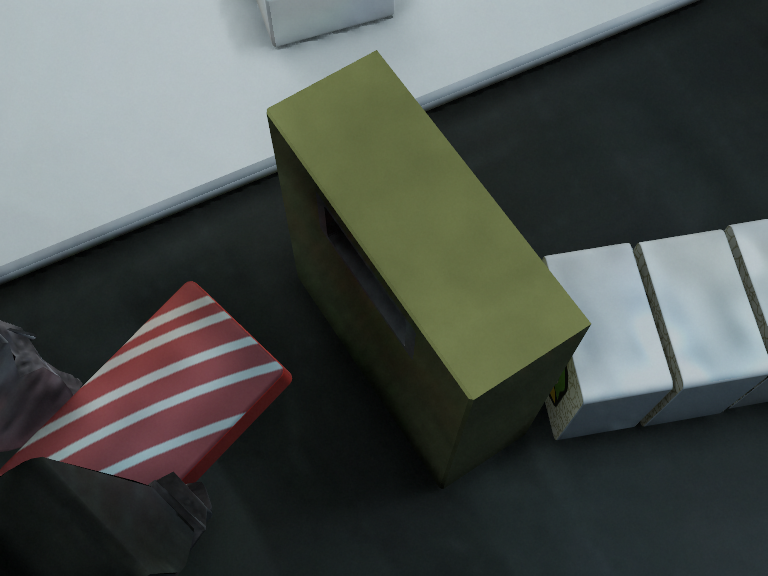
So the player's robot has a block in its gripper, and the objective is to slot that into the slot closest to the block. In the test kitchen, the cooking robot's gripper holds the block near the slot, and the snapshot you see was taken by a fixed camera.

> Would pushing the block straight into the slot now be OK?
No. Swing the block's tail end 15 degrees toward the top of the picture and 5 degrees toward the viewer, pivoting on its leading end. Turn it 4 degrees anticlockwise, as seen from its tail end. Move the block 3.3 mm toward the bottom of the picture and 2.6 mm toward the viewer. Then slide it straight in.
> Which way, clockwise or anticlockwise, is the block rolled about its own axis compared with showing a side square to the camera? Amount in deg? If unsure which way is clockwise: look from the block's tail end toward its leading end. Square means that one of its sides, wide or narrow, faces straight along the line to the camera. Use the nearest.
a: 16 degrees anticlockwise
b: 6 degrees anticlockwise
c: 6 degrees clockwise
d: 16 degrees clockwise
a
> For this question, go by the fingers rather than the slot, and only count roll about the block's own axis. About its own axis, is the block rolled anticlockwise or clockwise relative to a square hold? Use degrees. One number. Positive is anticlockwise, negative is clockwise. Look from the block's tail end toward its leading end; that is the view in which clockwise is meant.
-5
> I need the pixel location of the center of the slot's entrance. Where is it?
(364, 276)
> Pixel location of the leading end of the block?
(243, 328)
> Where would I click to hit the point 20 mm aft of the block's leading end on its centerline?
(169, 404)
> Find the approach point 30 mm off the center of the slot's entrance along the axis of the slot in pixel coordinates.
(231, 355)
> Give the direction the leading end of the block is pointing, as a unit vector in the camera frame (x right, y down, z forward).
[0.69, -0.72, 0.12]
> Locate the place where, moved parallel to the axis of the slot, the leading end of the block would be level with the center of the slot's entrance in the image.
(353, 263)
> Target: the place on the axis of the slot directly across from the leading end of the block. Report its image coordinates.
(253, 342)
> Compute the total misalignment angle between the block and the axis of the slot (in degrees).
16
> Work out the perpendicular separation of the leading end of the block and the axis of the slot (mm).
4.2
